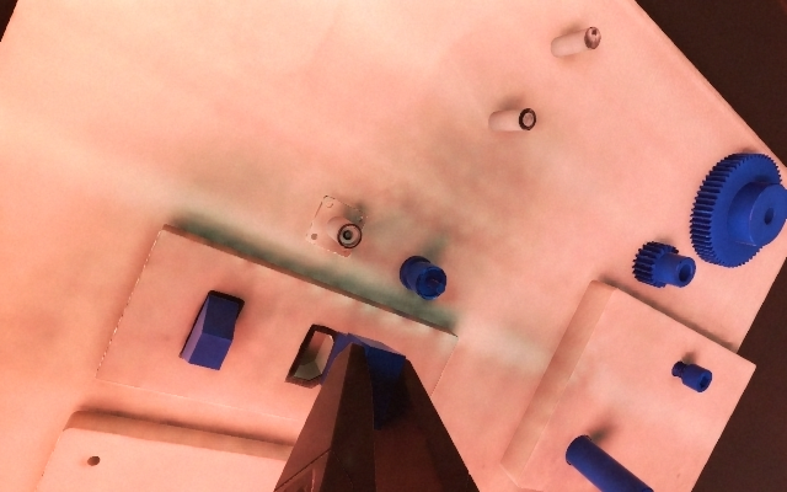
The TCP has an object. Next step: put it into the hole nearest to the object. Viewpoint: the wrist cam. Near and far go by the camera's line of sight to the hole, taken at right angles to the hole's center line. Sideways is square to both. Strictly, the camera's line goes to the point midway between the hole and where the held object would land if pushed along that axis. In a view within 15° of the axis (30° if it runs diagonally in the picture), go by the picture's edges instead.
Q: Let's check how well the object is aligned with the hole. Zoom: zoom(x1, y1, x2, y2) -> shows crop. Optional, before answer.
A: zoom(240, 260, 430, 450)
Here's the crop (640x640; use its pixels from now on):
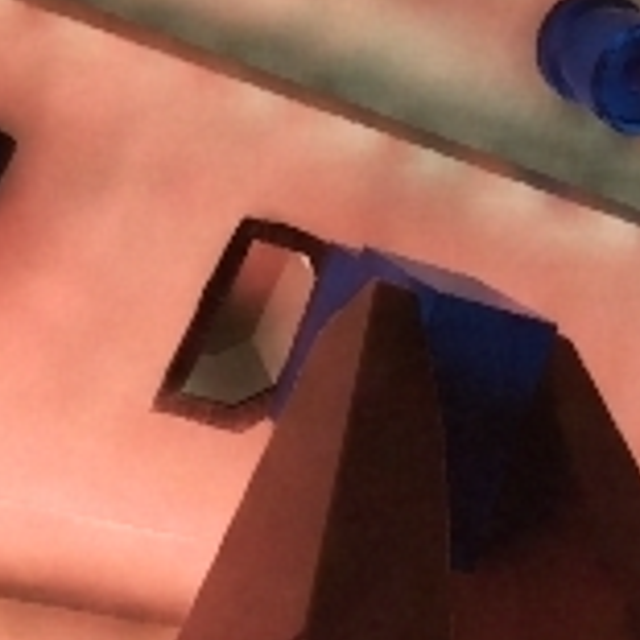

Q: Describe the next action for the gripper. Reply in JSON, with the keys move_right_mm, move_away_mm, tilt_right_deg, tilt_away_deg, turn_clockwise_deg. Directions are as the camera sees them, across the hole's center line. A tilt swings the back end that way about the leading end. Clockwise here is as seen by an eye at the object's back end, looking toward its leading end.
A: {"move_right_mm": -6.5, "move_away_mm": 3.5, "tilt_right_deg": -9, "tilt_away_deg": 7, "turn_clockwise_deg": 0}

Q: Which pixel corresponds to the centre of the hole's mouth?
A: (258, 328)

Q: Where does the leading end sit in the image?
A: (338, 338)

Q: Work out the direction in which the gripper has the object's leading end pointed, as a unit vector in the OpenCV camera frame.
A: [-0.46, -0.05, 0.88]

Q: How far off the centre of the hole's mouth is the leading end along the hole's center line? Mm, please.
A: 15.3 mm

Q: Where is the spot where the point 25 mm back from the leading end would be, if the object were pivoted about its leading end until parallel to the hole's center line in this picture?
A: (422, 481)

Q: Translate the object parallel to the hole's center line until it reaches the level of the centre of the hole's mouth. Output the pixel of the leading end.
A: (299, 271)
